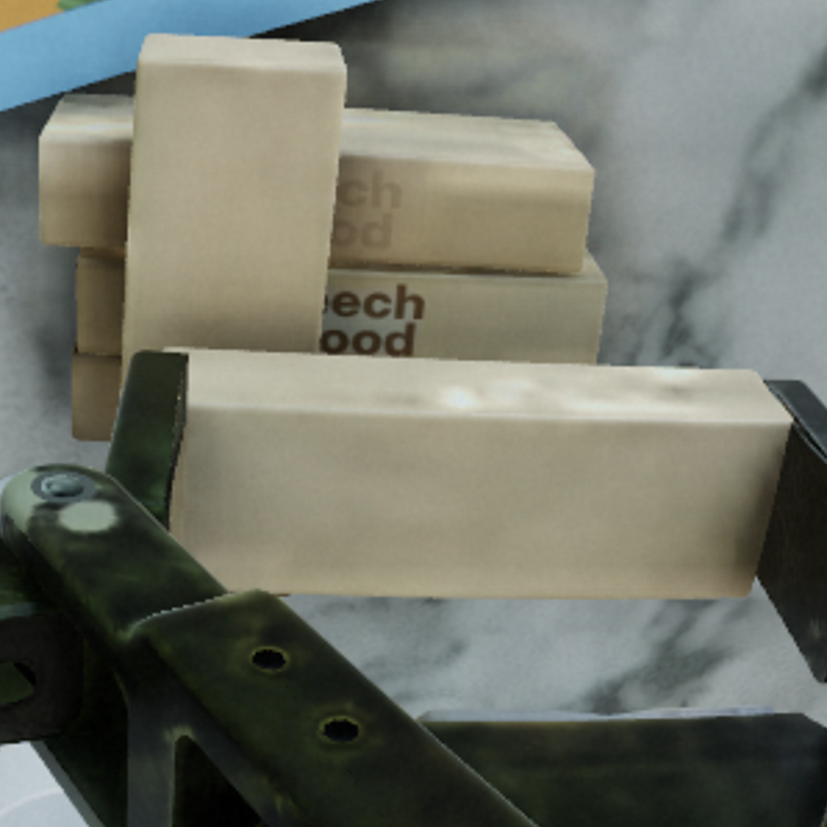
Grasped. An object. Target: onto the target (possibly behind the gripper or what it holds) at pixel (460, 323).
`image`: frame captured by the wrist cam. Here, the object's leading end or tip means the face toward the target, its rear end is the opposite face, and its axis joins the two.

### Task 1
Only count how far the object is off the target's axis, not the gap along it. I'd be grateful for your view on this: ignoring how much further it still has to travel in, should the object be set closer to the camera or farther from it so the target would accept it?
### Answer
closer
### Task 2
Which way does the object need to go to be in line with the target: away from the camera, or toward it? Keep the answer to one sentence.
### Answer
It needs to go toward the camera.
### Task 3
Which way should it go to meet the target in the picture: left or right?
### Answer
Right
